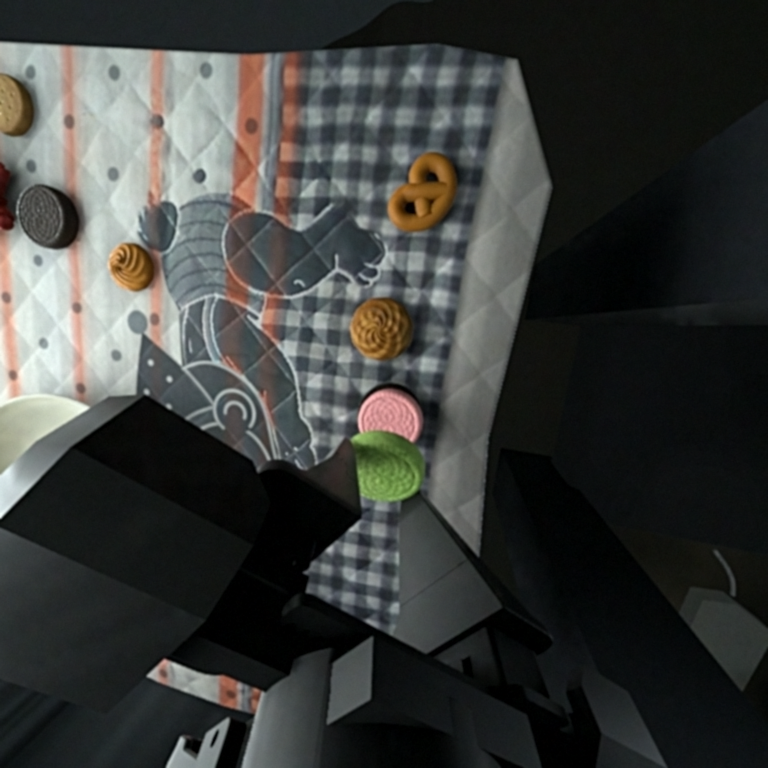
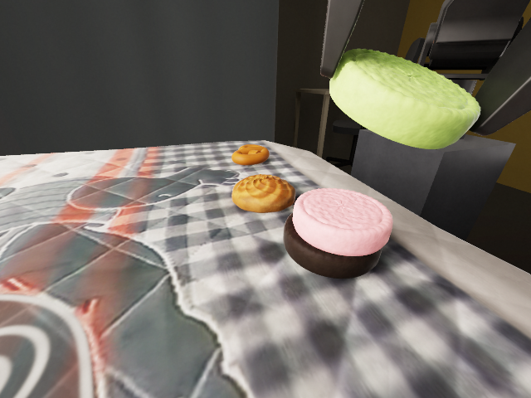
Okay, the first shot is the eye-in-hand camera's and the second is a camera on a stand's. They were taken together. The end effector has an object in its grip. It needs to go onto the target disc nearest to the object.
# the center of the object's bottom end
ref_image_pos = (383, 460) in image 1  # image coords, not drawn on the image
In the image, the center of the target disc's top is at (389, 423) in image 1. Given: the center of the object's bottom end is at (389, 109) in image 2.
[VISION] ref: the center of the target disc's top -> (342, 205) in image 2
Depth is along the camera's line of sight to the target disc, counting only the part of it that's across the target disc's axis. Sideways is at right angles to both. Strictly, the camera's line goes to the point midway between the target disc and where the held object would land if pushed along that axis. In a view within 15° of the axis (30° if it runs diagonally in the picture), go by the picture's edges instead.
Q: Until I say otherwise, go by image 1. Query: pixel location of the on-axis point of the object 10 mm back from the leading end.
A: (380, 475)
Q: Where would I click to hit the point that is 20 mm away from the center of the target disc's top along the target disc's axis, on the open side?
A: (382, 433)
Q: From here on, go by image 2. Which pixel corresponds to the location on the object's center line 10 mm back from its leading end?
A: (410, 76)
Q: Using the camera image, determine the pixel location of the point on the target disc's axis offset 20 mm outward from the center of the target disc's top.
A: (351, 159)
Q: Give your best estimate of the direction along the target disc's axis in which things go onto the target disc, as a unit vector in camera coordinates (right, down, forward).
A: [-0.02, 0.89, 0.46]
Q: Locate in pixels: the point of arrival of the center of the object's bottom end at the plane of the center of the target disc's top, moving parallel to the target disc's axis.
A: (363, 212)
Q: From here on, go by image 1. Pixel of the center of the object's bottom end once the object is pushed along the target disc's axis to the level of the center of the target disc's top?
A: (395, 436)
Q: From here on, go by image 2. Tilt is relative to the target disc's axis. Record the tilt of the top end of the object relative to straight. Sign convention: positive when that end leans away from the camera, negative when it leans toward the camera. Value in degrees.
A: -16°
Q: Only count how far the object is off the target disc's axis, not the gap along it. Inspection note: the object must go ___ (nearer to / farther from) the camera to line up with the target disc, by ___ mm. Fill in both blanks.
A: Farther from, 1.9 mm
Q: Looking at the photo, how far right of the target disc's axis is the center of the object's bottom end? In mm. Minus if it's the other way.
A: 8.4
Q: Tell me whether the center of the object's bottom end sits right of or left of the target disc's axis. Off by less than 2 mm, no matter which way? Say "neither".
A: right
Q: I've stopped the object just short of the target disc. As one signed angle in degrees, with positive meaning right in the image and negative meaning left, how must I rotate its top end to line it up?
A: -19°
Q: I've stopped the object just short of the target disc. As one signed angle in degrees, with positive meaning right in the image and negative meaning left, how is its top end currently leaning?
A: 19°
